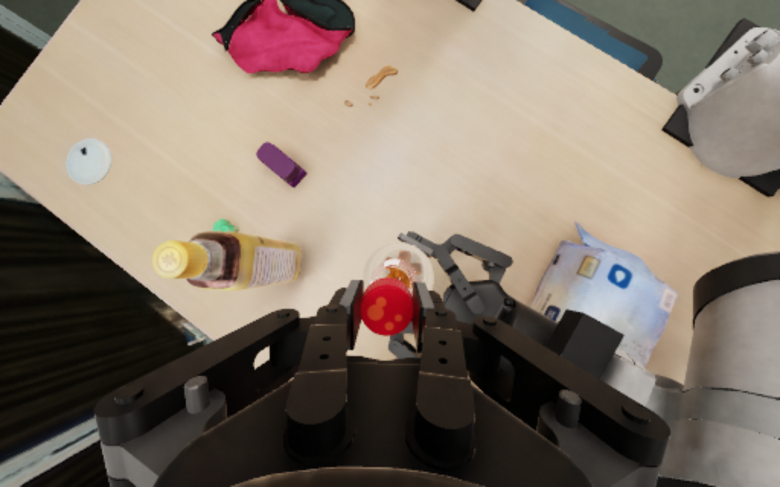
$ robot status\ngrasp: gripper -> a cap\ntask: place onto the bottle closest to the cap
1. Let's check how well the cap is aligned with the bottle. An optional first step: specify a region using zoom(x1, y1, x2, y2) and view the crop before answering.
zoom(290, 210, 450, 370)
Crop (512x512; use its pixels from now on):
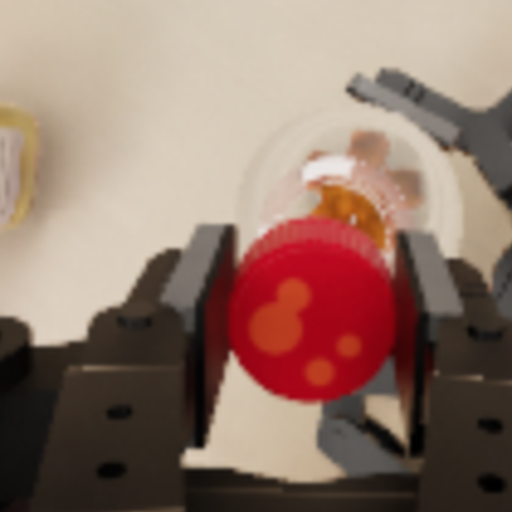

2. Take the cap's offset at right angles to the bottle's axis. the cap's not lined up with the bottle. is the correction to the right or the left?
to the right

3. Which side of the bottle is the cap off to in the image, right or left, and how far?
Left, 3.1 mm

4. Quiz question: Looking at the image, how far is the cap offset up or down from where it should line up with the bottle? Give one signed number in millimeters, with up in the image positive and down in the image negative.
-8.8 mm

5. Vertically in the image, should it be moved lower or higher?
Higher

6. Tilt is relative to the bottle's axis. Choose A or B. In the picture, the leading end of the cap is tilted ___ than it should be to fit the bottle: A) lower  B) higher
B

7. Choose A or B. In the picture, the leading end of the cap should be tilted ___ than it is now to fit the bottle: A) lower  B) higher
A

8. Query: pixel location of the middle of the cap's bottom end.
(313, 293)

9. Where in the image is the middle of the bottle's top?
(331, 241)

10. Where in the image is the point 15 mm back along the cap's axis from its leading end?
(312, 324)

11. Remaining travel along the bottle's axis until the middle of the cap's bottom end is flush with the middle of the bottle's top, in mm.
Hard to tell from nearly end-on: roughly 0 to 13 mm. A look from the side would settle it.

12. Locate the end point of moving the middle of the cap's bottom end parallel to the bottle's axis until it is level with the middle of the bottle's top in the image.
(315, 286)

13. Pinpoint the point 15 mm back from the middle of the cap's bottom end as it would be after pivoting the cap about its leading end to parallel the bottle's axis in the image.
(307, 305)
